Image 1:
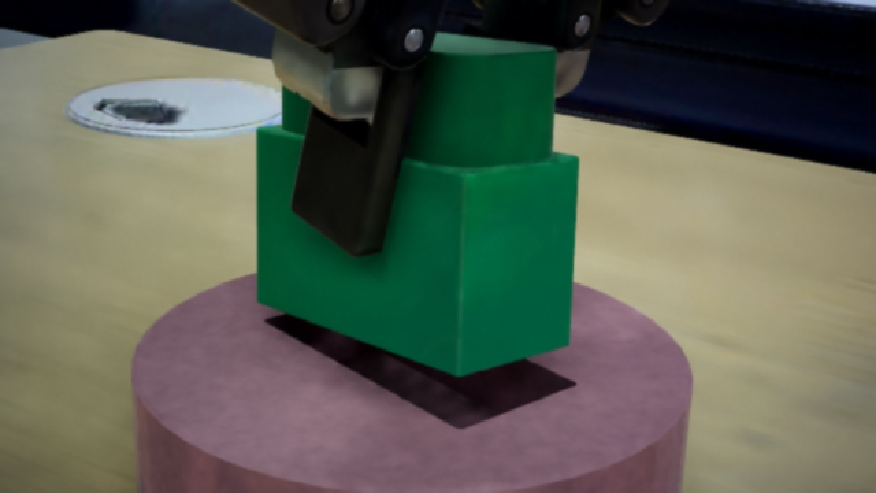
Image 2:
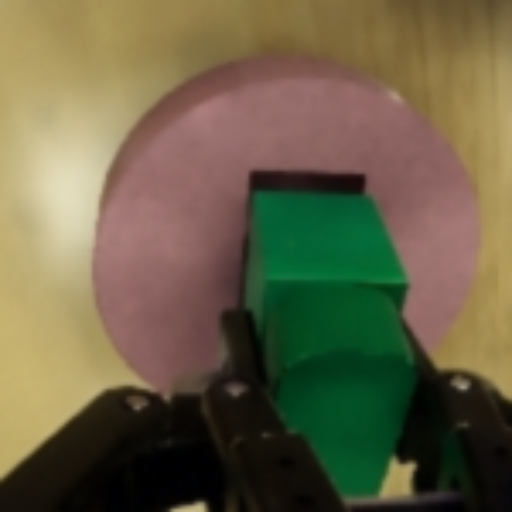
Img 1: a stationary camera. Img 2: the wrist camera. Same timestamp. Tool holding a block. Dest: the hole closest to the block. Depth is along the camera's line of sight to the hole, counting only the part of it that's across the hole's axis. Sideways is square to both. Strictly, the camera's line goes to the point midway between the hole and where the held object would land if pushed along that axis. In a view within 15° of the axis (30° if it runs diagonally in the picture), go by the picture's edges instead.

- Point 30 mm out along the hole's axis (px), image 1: (417, 213)
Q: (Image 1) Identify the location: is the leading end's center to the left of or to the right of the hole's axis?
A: Left
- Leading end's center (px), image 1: (406, 322)
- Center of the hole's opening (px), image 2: (295, 276)
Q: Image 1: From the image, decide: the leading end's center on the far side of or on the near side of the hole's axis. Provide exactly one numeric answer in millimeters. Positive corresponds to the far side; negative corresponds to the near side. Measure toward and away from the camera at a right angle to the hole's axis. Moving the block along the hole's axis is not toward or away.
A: +1.0
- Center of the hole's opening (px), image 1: (413, 350)
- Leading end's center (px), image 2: (301, 292)
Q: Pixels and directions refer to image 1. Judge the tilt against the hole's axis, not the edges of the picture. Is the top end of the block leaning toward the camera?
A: No
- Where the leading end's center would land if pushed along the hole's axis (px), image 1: (406, 348)
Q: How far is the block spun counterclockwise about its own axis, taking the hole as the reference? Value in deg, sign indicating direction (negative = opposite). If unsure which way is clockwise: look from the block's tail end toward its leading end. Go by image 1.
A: +2
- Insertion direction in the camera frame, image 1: [-0.03, 0.94, 0.34]
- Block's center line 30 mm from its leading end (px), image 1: (410, 179)
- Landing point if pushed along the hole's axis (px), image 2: (297, 281)
